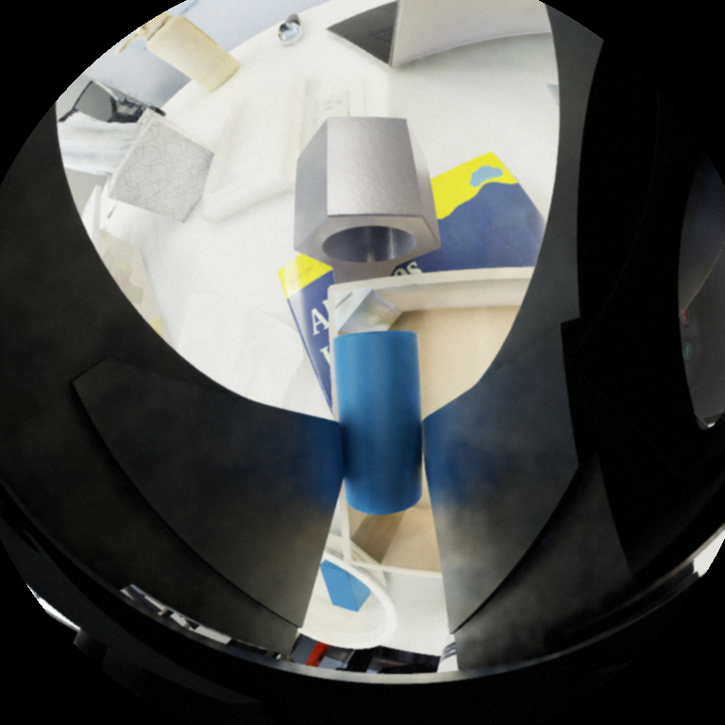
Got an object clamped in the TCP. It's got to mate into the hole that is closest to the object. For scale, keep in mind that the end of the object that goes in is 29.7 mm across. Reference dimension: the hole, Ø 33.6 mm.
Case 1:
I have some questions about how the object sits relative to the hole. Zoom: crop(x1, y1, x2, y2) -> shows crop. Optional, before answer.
crop(190, 130, 600, 540)
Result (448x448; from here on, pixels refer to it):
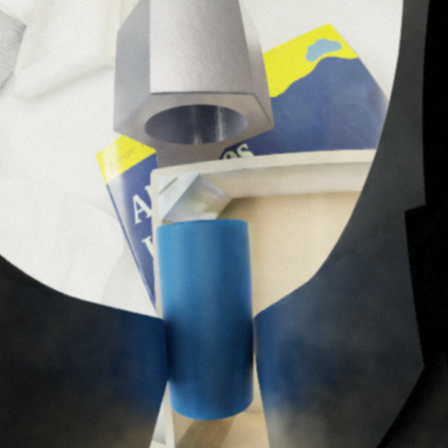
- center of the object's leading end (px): (202, 223)
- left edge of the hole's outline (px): (144, 131)
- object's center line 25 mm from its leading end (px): (206, 302)
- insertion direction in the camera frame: [-0.05, -1.00, -0.02]
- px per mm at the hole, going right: 3.1
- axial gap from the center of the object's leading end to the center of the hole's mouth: 0.0317 m
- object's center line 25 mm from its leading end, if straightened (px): (205, 302)

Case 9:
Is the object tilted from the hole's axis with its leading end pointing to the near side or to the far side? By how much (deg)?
0°

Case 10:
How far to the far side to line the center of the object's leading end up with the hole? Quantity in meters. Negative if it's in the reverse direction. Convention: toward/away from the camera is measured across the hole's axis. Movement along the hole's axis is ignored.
-0.0019

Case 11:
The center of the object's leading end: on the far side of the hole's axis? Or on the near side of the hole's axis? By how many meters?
0.0019 m to the far side
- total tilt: 1°
